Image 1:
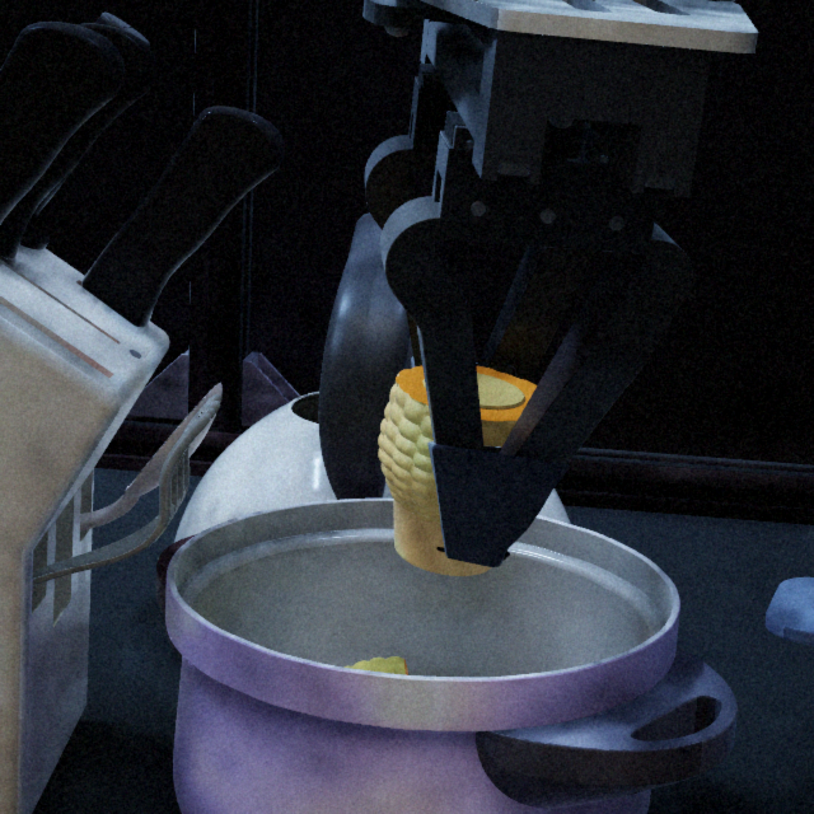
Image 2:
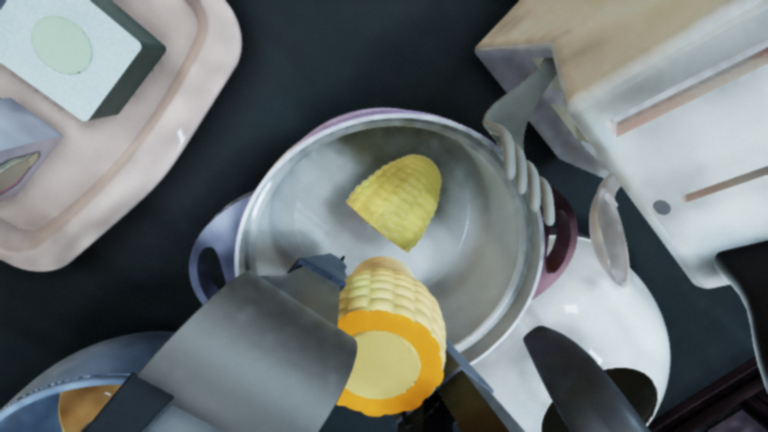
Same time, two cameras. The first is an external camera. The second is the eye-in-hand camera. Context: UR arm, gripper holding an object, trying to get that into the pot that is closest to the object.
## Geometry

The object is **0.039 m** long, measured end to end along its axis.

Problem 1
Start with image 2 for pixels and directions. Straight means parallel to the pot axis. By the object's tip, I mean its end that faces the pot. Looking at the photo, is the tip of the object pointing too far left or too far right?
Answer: It's pointing too far right.
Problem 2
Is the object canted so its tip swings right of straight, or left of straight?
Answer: Right
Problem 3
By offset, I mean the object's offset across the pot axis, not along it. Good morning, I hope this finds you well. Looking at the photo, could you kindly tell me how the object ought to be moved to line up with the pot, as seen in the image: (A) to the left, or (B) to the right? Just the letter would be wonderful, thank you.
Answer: B
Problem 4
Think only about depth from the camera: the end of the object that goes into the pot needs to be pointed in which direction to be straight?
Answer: Toward the camera
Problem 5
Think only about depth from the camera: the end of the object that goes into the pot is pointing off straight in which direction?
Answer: Away from the camera
